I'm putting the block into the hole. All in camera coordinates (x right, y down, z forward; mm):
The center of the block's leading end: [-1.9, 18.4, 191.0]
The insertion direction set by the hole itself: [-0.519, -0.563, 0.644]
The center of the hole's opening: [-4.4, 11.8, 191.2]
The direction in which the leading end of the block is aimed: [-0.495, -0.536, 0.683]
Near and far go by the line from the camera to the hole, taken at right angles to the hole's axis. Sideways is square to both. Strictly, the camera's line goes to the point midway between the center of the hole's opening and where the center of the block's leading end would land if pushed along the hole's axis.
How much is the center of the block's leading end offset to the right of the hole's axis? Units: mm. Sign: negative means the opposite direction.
-2.2

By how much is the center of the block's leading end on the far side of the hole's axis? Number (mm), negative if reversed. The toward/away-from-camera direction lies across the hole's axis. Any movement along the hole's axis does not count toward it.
4.2

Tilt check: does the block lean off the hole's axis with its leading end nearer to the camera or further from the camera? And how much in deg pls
Further, 3°
